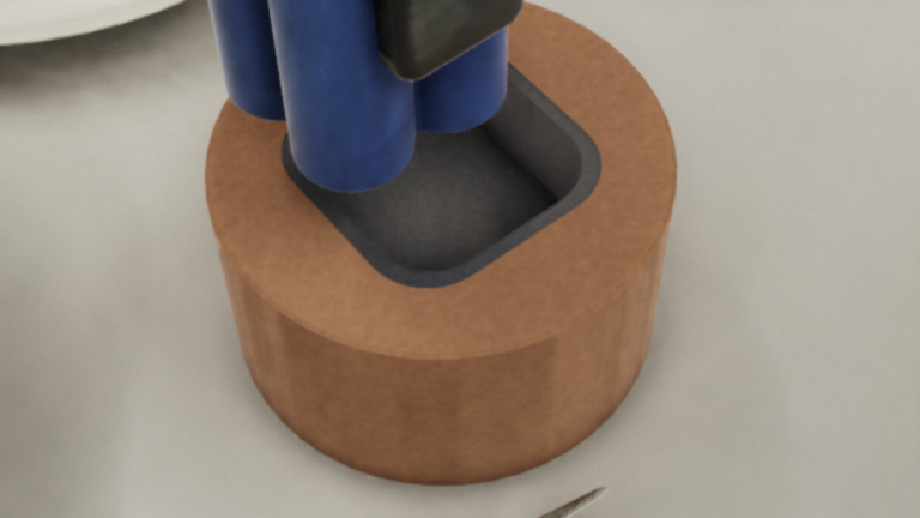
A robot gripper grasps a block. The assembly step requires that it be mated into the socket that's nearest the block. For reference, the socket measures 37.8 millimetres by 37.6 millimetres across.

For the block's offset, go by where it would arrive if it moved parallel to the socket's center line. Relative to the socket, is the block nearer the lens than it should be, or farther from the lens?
Farther
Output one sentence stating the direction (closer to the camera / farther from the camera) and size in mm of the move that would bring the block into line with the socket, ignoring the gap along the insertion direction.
Move it 3 mm closer to the camera.
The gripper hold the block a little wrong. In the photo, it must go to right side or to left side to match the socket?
Right side
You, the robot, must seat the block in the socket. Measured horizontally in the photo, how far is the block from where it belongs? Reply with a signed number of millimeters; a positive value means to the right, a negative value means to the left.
-11 mm
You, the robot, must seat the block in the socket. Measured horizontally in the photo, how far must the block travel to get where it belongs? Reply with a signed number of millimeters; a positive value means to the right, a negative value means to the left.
+11 mm
